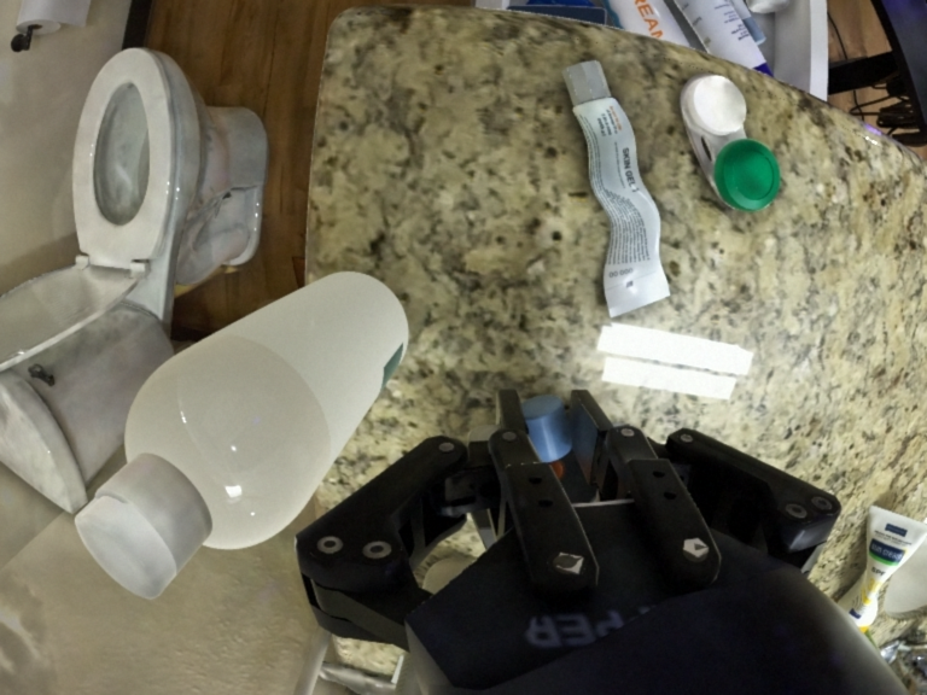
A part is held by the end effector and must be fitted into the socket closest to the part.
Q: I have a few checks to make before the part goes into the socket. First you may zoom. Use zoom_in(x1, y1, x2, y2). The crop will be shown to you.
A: zoom_in(480, 360, 620, 500)
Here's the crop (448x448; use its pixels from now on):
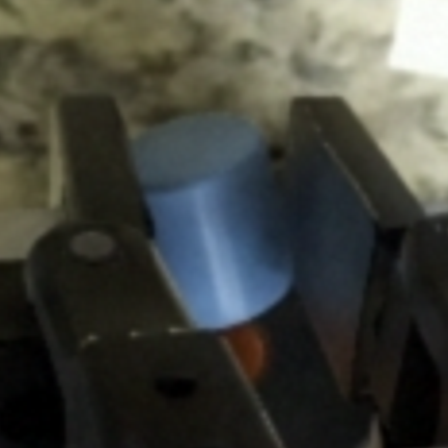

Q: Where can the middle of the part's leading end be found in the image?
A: x=217, y=285

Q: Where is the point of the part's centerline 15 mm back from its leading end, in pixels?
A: x=190, y=182

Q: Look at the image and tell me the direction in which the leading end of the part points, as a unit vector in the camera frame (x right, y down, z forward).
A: [0.29, 0.92, 0.24]

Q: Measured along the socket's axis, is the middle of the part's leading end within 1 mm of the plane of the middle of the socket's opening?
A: no

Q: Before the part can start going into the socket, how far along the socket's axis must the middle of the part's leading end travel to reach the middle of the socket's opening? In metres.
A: 0.009 m

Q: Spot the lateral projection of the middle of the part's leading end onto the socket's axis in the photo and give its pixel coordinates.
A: x=165, y=310

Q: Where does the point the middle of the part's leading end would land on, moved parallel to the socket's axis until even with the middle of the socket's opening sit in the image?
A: x=231, y=340

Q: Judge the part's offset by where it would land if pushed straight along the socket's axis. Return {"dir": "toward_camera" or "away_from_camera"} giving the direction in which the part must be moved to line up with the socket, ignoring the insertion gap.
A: {"dir": "toward_camera"}

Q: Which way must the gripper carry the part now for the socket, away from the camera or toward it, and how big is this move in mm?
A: Toward the camera, 3 mm.

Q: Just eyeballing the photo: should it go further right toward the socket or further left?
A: It should go further left.

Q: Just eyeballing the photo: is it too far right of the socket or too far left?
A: It's too far right.

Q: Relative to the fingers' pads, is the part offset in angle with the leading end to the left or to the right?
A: right
